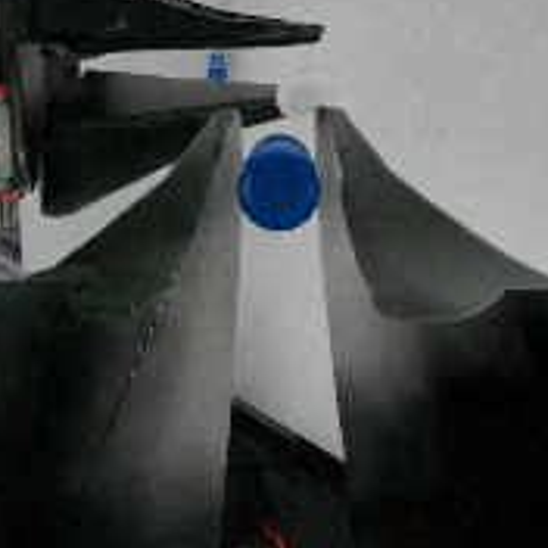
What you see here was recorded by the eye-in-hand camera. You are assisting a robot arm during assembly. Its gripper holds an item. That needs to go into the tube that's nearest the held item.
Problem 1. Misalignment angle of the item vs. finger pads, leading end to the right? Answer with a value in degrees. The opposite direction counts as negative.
0.5
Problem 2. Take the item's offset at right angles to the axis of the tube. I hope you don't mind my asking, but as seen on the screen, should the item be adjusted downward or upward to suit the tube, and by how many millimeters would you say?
Upward, 5.4 mm
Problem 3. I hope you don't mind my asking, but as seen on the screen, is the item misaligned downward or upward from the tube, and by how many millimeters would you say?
Downward, 5.4 mm
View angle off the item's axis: 15.4°
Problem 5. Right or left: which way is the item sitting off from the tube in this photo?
left
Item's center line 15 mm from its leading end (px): [278, 188]
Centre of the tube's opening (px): [303, 97]
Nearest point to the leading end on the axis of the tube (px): [306, 132]
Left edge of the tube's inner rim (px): [277, 97]
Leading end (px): [279, 162]
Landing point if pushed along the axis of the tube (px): [282, 121]
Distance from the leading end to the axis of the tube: 7.1 mm
